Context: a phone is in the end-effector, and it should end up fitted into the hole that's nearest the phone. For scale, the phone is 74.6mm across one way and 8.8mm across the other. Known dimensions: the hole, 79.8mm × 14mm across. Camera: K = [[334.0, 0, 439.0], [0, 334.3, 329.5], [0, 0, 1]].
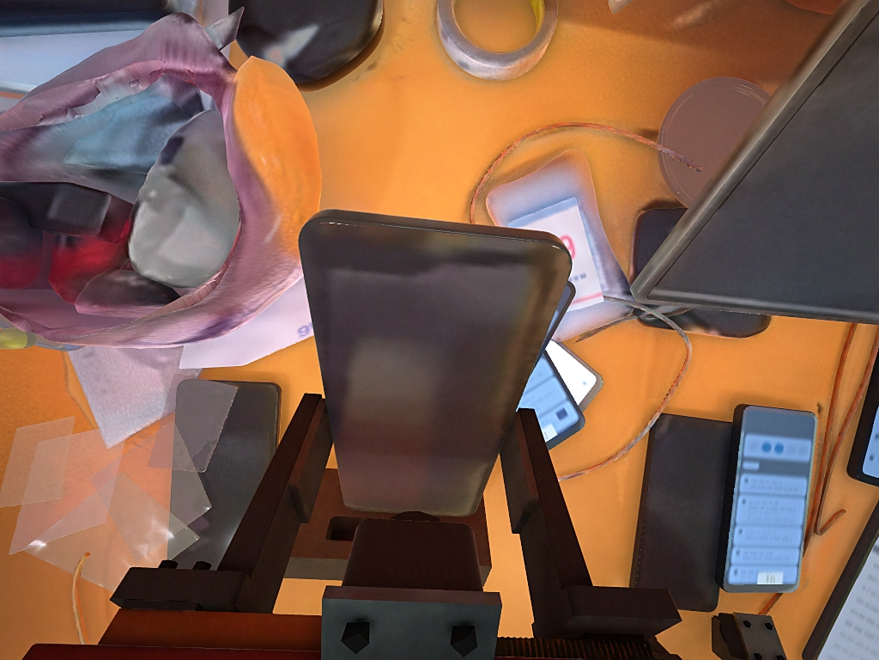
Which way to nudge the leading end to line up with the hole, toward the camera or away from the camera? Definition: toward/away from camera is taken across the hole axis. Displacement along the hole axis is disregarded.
toward

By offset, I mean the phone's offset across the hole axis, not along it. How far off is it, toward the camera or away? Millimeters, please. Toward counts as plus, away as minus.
-1.7 mm

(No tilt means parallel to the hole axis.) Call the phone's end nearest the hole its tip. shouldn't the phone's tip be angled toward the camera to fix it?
yes

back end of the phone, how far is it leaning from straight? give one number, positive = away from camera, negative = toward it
-6.4°

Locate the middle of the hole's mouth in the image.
(393, 530)

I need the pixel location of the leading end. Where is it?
(410, 506)

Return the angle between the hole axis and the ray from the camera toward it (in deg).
26.0

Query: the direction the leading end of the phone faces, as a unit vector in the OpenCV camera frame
[-0.10, 0.77, 0.63]

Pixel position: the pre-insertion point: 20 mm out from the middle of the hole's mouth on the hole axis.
(394, 513)

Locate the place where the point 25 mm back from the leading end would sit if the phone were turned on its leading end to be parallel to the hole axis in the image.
(413, 481)

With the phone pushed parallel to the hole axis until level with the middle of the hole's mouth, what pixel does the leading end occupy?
(407, 528)

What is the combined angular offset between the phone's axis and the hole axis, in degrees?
6.4
